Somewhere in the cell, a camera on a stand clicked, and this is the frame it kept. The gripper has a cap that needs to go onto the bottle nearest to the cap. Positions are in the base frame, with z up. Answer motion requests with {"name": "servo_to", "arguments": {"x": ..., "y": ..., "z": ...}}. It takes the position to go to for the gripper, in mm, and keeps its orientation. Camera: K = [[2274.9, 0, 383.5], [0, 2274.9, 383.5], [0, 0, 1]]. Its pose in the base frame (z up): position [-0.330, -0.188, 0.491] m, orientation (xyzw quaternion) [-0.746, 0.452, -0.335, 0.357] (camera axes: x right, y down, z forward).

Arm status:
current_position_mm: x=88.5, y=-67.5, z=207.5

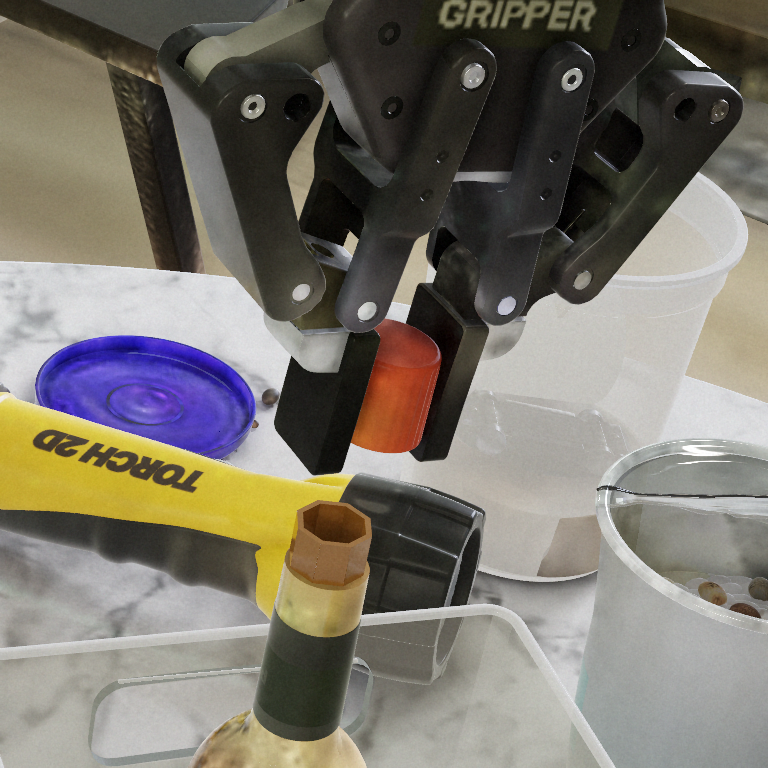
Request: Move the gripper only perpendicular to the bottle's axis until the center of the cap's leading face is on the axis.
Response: {"name": "servo_to", "arguments": {"x": 92.1, "y": -62.6, "z": 207.5}}
